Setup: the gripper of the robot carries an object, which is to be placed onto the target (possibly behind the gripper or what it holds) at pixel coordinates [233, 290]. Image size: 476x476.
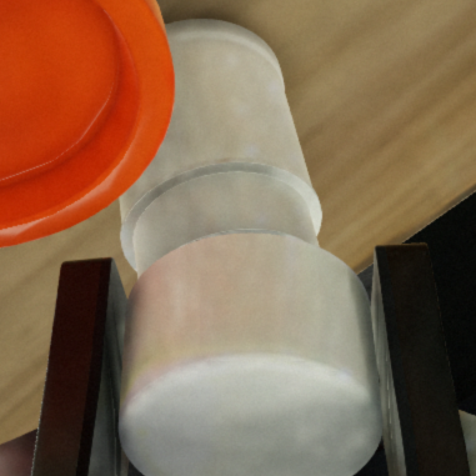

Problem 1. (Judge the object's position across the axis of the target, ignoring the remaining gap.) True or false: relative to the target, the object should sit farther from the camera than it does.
True
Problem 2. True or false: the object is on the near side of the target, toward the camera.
True
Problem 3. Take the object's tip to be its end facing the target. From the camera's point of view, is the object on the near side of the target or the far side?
The near side.
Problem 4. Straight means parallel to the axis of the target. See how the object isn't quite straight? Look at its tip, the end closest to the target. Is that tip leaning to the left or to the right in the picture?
Right
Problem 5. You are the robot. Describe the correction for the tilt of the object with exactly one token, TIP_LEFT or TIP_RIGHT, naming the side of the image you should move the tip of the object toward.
TIP_LEFT
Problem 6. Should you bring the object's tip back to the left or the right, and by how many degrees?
The left, 7°
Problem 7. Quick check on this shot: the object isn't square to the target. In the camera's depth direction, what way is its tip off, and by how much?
Away from the camera, 6°
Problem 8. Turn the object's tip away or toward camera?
toward
